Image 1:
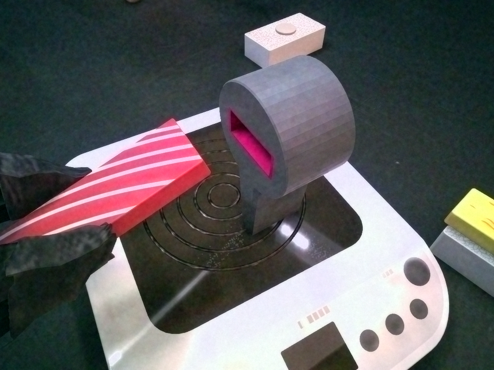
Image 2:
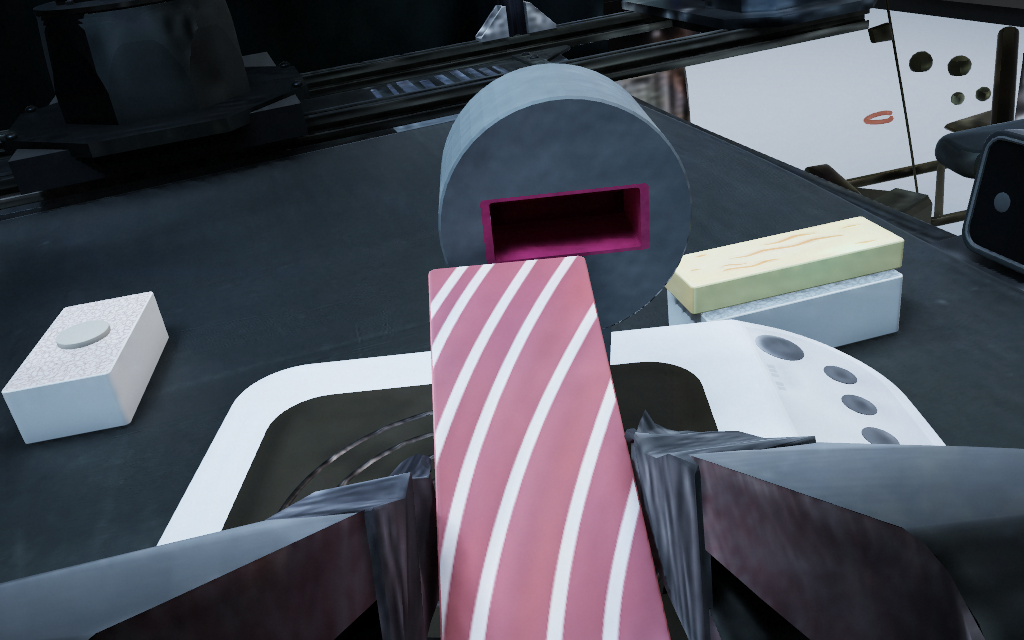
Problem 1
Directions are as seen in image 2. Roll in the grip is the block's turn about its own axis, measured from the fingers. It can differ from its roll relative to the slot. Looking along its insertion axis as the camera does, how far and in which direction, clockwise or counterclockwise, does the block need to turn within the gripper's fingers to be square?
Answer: It needs to turn 3° counterclockwise in the fingers.

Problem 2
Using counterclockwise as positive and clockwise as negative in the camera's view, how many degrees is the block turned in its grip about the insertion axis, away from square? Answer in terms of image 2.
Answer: -3°

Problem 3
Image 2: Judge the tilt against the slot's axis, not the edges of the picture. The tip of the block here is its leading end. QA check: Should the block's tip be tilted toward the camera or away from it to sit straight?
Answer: The tip should be tilted 17° away from the camera.

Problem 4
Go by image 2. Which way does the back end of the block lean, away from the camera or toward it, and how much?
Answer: Away from the camera, 17 degrees.

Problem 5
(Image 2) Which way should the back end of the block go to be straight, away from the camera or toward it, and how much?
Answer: Toward the camera, 17 degrees.

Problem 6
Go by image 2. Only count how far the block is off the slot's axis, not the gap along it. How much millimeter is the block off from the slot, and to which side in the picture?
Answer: 11.9 mm to the left
